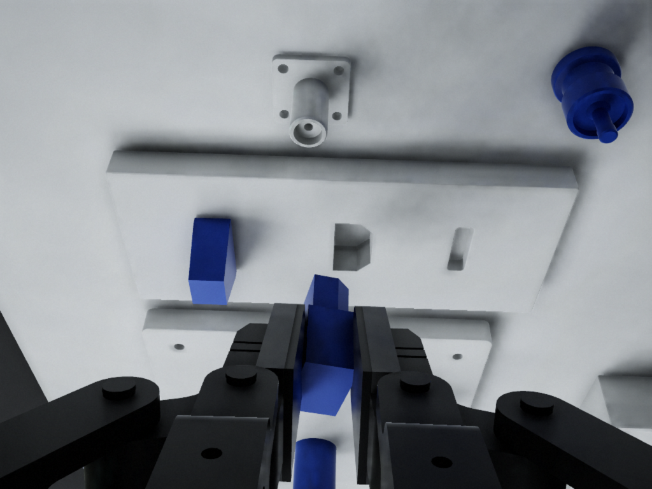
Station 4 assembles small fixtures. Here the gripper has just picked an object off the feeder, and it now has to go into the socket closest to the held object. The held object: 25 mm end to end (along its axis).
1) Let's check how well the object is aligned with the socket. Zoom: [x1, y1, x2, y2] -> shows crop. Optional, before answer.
[190, 120, 510, 440]
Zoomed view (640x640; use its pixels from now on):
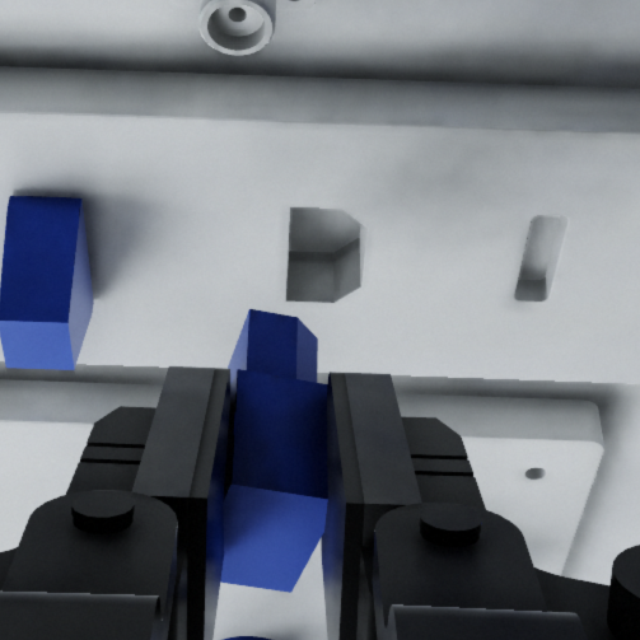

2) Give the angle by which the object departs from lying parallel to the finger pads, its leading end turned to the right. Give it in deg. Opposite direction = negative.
0

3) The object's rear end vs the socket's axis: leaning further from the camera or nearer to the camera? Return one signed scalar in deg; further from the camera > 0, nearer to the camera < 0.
+1

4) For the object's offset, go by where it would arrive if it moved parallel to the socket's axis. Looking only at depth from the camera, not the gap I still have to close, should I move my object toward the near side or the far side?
Toward the far side.

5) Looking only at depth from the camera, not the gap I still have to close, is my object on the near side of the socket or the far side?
It's on the near side.

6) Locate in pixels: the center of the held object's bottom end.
[269, 359]

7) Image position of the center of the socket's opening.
[326, 257]

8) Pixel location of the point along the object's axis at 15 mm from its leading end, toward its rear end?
[265, 462]

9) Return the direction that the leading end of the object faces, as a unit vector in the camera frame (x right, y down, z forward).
[0.03, -0.74, 0.67]

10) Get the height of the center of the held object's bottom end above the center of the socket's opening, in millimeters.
21

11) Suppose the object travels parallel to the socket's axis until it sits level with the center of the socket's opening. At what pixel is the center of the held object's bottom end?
[274, 236]

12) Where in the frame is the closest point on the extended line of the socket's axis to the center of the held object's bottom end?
[325, 379]

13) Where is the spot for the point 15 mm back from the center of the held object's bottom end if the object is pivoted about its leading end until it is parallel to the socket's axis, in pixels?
[265, 461]

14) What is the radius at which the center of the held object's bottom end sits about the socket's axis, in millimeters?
8

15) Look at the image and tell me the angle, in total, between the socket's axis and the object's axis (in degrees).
1
